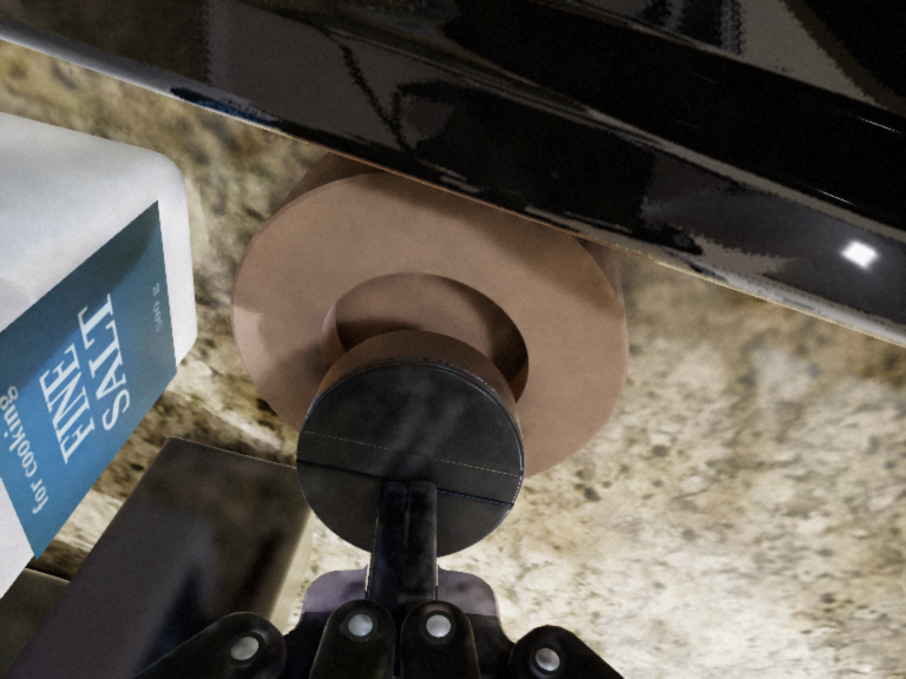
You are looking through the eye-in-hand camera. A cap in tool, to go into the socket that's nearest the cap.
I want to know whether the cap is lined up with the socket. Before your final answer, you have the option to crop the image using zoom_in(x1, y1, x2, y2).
zoom_in(250, 150, 660, 560)
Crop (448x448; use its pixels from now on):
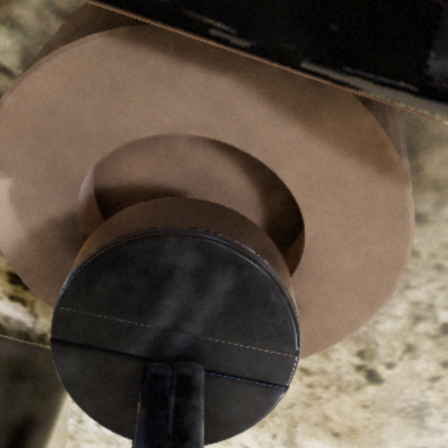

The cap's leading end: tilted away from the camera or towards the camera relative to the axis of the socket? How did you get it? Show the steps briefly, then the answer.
If it were straight, the cap would be seen about 48° from end-on
It's seen about 30° from end-on
Its tail end leans 48 - 30 = 18° towards the camera, so its leading end points away from the camera
Answer: Away

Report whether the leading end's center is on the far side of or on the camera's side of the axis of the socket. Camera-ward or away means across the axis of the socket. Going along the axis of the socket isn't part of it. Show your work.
Leading end at [181, 300], socket at [189, 232]
Gap along the axis ≈ 8.7 mm
Pushed straight in, it lands at [187, 275]
Its miss has a component of 42.4 px away from the camera
Scale that way ≈ 2.9 px/mm
Offset = 42.4 / 2.9 = 14.6 mm
Answer: Far side
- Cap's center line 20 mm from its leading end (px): [175, 345]
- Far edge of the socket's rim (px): [169, 307]
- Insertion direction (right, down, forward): [0.14, -0.61, 0.78]
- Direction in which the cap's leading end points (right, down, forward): [0.01, -0.37, 0.93]
